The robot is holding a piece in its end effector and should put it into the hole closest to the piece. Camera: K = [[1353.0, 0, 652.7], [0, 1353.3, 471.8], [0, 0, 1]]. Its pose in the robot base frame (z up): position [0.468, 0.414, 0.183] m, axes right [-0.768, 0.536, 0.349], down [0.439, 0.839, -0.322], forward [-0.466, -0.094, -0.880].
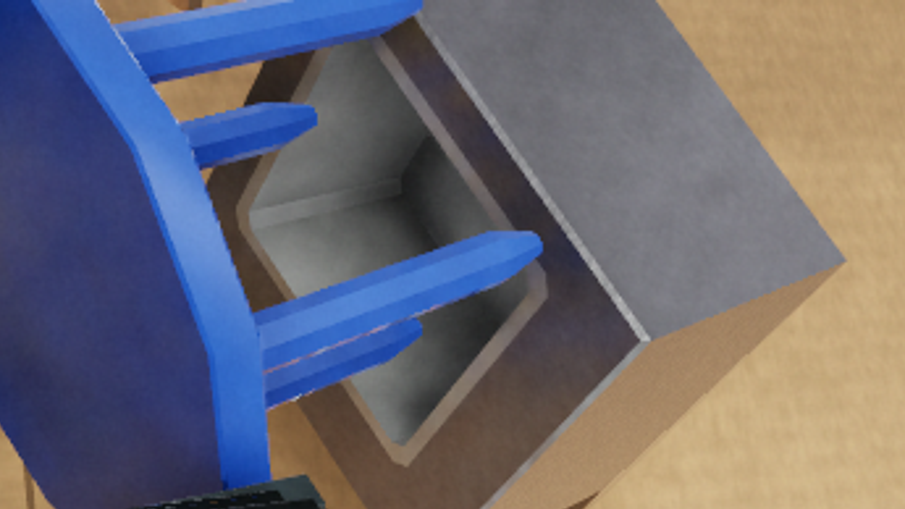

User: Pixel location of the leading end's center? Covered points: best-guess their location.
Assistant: (417, 175)
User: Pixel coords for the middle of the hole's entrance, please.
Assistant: (376, 248)
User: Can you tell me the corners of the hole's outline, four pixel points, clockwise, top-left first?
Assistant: (350, 15), (536, 283), (399, 452), (244, 219)
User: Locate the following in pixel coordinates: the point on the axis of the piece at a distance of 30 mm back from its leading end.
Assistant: (130, 261)
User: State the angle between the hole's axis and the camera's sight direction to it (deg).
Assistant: 53°
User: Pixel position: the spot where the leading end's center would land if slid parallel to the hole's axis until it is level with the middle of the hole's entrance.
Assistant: (438, 170)
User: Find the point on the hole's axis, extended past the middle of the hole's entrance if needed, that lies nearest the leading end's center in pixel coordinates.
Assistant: (356, 254)
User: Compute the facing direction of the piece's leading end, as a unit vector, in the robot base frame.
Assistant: [-0.98, -0.01, -0.19]
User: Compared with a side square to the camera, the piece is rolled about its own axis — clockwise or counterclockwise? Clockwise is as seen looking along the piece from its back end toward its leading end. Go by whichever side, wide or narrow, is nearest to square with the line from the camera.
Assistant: Counterclockwise
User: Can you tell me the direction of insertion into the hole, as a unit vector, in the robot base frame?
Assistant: [-0.96, 0.00, -0.29]
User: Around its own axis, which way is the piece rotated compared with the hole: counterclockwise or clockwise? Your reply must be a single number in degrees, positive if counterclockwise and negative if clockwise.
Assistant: -14
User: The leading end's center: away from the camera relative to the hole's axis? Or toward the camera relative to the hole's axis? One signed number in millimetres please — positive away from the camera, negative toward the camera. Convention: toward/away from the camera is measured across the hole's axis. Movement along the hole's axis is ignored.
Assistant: -13
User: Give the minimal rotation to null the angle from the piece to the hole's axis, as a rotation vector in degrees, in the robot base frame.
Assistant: [0, -6, 0]
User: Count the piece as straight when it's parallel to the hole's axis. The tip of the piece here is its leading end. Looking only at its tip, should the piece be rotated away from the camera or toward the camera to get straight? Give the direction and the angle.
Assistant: Away from the camera, 5°
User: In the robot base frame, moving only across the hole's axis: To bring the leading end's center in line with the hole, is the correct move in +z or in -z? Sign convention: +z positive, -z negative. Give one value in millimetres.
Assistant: -14
